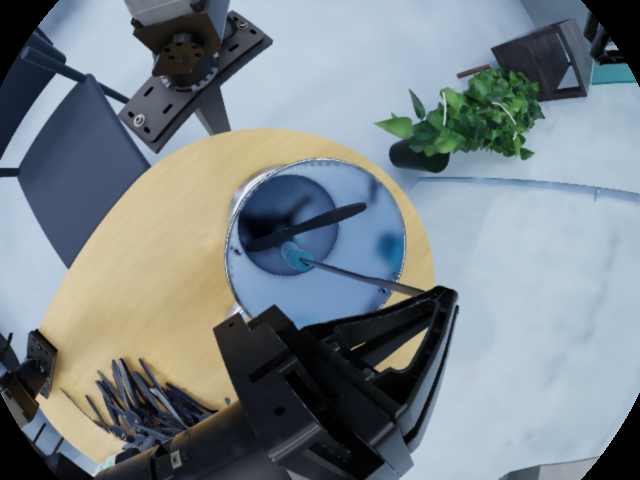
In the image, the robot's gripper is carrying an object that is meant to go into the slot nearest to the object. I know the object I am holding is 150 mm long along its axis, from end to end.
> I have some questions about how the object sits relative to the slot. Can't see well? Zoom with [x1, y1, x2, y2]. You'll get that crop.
[260, 210, 360, 310]
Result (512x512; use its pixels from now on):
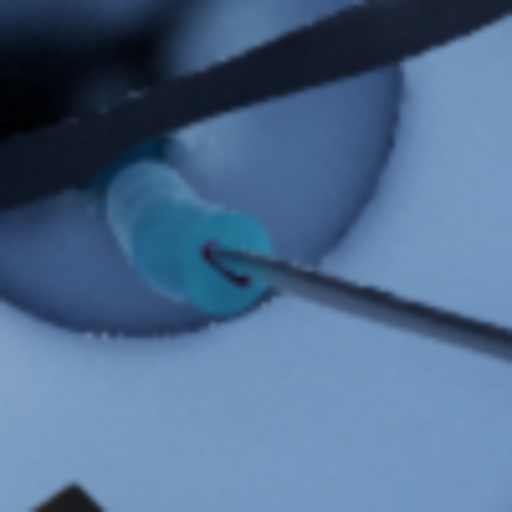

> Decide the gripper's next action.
Shift the object 0.8 mm down in the image and 2.7 mm away from the camera. Then slide it straight in.

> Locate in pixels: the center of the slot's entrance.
(228, 264)

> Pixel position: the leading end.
(220, 256)

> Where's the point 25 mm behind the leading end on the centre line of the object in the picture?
(292, 279)

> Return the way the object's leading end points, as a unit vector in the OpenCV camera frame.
[-0.56, -0.09, 0.82]

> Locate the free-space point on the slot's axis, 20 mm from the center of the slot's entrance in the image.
(282, 283)

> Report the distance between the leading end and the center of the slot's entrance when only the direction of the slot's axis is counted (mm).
0.7

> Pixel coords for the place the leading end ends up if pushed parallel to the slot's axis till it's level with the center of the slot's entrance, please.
(218, 256)
